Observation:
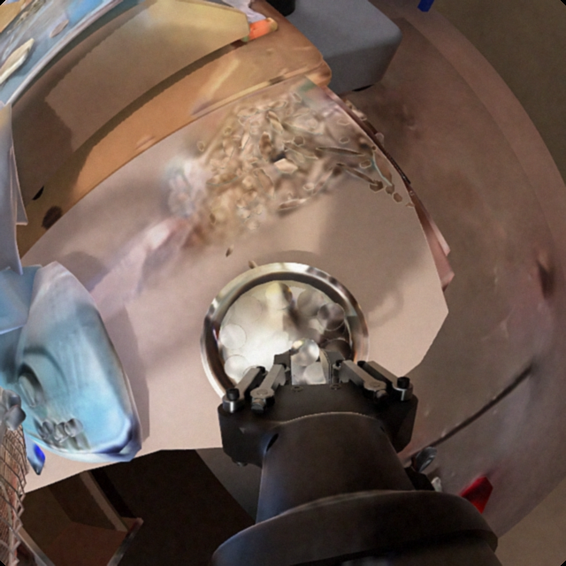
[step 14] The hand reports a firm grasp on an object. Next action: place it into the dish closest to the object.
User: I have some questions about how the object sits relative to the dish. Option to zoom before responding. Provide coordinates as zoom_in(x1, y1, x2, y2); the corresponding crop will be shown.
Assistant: zoom_in(160, 190, 480, 510)
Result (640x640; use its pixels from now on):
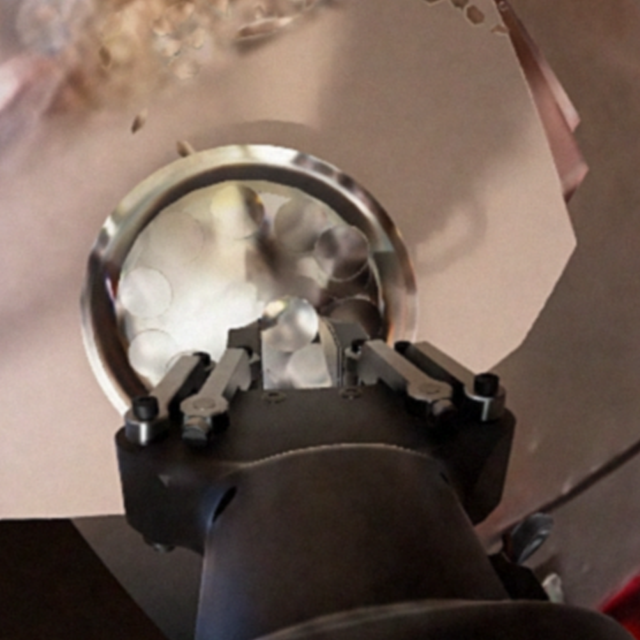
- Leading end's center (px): (289, 323)
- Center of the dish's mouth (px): (249, 320)
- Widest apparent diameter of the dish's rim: 316 px
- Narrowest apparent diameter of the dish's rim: 302 px
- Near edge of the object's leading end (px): (284, 296)
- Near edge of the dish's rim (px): (222, 158)
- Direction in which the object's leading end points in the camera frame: [0.00, -0.06, 1.00]
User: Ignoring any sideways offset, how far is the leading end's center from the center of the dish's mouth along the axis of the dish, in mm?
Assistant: Can't tell exactly from nearly end-on: probably 0 to 9 mm. A side view would settle it.
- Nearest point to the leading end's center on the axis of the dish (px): (249, 320)
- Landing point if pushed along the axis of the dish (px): (288, 322)
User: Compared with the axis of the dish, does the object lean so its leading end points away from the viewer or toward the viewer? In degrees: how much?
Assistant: Unclear from this view: somewhere between 23 degrees toward and 6 degrees away. A closer look or another angle would help.
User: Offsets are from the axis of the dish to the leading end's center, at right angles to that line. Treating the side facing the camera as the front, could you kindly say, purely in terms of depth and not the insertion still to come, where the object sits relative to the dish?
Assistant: Behind it
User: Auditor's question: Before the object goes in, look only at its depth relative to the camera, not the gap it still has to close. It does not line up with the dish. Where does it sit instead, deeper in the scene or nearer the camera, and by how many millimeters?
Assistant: Deeper in the scene, 4.1 mm
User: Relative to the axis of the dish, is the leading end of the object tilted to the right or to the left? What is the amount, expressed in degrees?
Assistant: Unclear from this view: probably between 16 degrees left and 13 degrees right. A closer look or another angle would help.
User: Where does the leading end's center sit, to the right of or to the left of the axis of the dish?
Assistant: Right
